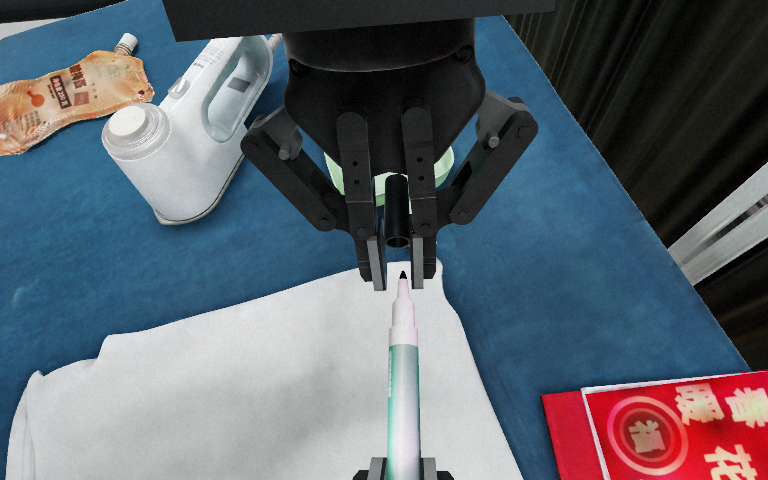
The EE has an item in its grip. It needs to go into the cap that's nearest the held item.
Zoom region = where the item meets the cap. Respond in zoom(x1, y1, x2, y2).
zoom(350, 190, 490, 330)
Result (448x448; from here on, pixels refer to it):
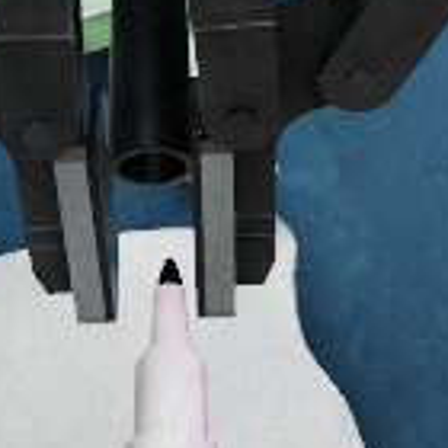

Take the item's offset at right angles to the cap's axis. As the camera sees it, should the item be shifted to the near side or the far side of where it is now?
the far side

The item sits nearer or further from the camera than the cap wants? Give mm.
Nearer, 2.7 mm.

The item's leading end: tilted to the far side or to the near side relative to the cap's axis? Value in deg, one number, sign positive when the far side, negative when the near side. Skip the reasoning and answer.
+6

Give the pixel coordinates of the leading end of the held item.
(169, 259)

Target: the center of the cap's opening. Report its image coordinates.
(152, 168)

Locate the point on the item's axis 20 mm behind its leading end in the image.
(170, 366)

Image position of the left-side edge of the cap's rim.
(117, 169)

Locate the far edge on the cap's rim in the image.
(152, 183)

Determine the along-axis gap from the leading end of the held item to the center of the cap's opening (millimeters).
19.0 mm

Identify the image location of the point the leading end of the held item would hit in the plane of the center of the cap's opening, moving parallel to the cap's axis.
(167, 161)
